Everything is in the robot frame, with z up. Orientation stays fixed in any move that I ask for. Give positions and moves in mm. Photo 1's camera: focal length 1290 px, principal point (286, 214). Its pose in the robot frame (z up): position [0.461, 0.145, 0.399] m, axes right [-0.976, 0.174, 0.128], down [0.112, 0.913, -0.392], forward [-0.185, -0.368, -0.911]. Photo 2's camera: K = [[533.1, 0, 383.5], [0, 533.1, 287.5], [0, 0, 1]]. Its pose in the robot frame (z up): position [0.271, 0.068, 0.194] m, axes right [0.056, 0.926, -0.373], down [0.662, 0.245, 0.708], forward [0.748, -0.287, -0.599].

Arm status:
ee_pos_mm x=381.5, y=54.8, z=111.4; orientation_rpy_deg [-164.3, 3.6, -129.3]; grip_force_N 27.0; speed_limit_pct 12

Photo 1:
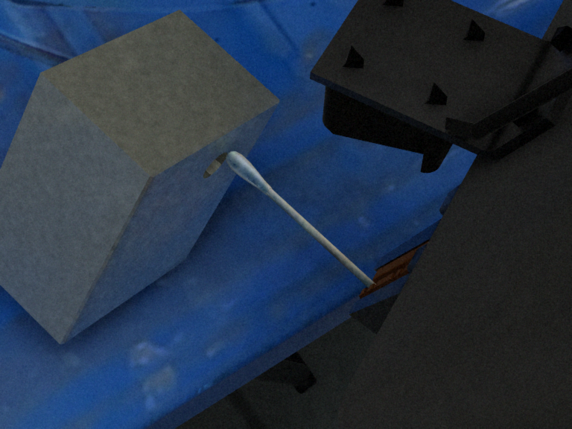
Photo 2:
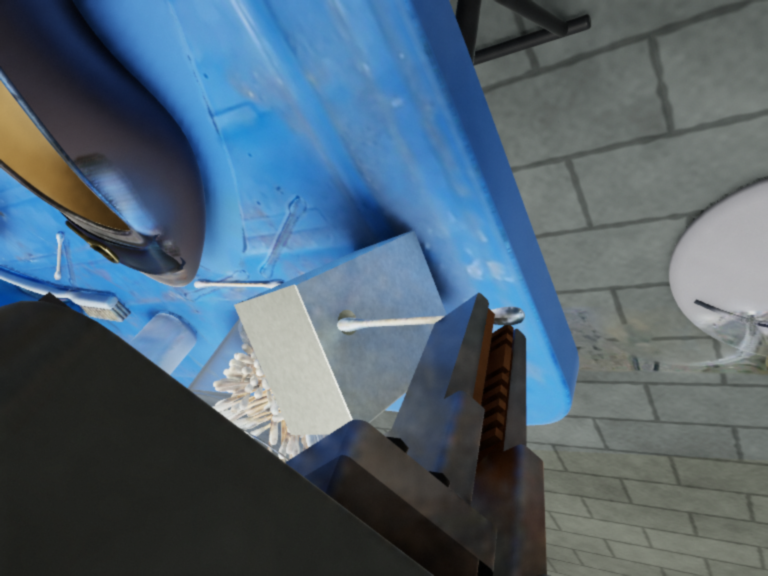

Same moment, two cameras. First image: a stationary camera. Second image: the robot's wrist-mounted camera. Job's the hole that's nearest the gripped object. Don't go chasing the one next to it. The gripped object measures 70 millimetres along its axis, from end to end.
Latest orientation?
[-164.3, 3.6, -129.3]
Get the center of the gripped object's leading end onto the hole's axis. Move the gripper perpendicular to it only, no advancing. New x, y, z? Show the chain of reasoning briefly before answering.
Now at x=381.5, y=54.8, z=111.4
Move by x=2.5, y=1.9, z=-4.1
x: 381.5 + 2.5 = 384.0
y: 54.8 + 1.9 = 56.7
z: 111.4 - 4.1 = 107.3
Answer: x=384.0, y=56.7, z=107.3
